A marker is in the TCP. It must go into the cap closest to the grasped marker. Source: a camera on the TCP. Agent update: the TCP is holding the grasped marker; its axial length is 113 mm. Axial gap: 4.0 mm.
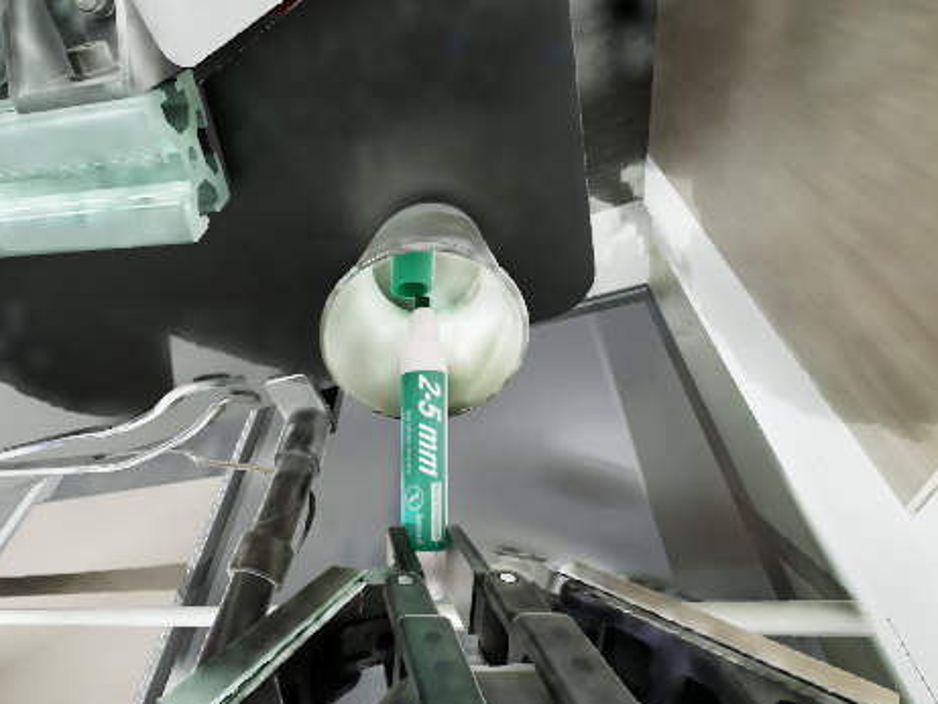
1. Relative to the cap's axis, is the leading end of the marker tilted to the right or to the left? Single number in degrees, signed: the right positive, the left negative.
-1
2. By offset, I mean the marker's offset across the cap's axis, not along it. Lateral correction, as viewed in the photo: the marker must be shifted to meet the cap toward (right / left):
Left
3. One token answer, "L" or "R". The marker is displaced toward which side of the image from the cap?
R
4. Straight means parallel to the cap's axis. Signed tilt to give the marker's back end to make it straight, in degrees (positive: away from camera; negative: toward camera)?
-4°
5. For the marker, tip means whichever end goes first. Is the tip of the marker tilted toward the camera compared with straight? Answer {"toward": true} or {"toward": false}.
{"toward": true}
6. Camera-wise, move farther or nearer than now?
Farther
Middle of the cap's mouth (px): [411, 289]
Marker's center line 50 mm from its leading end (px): [421, 426]
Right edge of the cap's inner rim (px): [427, 288]
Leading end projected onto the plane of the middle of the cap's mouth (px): [421, 284]
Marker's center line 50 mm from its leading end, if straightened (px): [419, 424]
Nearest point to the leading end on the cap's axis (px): [411, 299]
